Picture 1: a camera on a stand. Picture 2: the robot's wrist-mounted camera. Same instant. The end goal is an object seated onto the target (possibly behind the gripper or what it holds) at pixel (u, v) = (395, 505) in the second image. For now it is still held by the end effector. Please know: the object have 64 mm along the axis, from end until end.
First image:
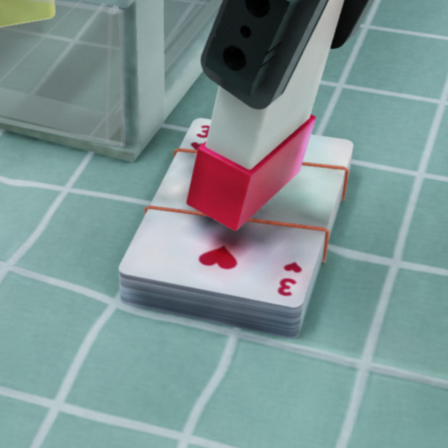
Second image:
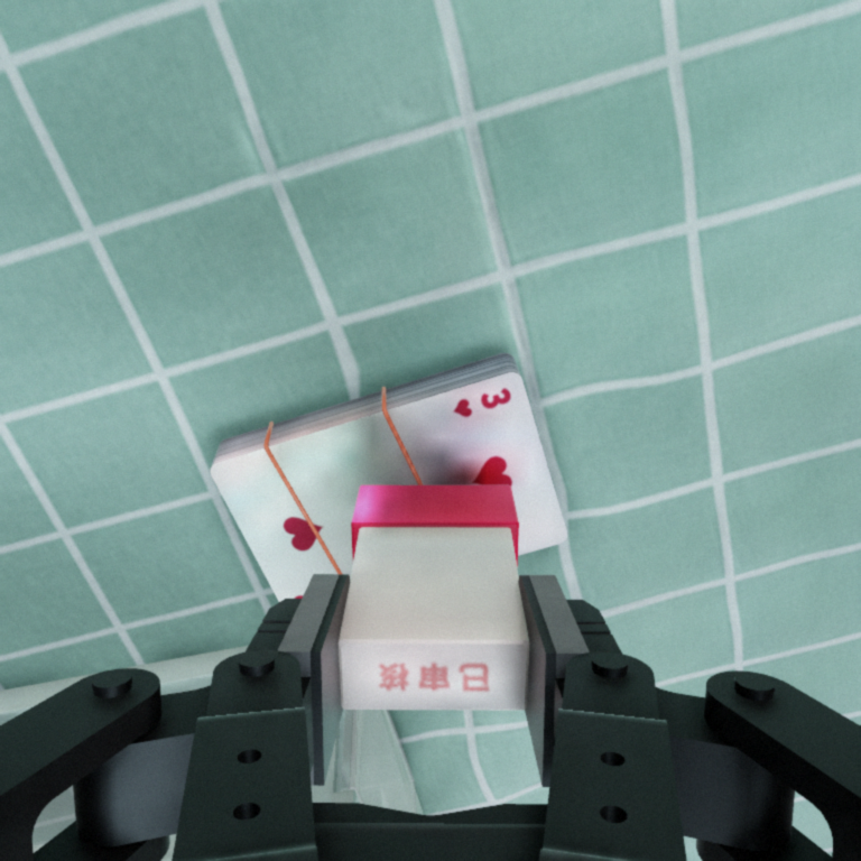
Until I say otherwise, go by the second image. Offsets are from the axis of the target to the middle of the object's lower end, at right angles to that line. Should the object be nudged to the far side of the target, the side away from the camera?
Yes
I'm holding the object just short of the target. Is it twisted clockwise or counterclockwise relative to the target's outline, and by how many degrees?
Clockwise, 17.8 degrees.
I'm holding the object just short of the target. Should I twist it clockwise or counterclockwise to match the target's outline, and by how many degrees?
Counterclockwise, 17.8 degrees.
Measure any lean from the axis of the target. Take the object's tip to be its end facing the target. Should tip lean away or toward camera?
toward
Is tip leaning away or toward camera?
away
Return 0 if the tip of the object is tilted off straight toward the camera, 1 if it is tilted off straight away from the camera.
1
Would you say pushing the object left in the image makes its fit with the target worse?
No
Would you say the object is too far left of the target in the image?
No
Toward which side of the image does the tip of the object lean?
Right
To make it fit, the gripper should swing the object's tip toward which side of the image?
Left
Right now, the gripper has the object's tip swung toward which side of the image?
Right
